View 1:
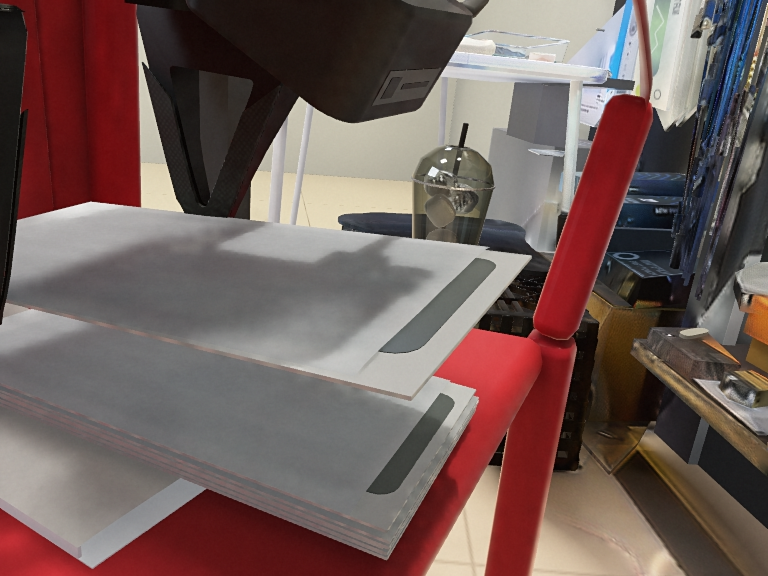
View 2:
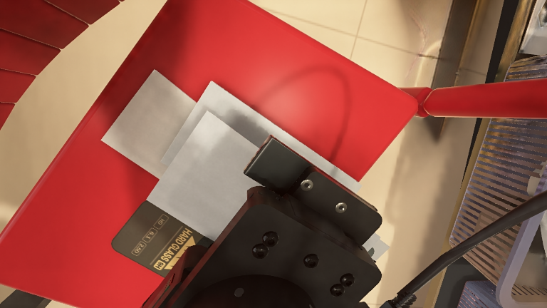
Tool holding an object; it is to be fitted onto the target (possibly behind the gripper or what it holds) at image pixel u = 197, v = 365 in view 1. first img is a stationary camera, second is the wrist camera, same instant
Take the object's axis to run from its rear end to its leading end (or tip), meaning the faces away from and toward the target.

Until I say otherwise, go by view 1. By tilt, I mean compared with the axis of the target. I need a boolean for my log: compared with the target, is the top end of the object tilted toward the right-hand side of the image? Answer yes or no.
no
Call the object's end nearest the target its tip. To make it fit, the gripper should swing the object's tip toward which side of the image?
Left
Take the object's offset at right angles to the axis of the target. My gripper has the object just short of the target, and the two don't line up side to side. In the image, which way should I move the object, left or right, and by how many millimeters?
Right, 2.8 mm
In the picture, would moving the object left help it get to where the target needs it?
No
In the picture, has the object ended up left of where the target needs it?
Yes
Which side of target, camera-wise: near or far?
Near.
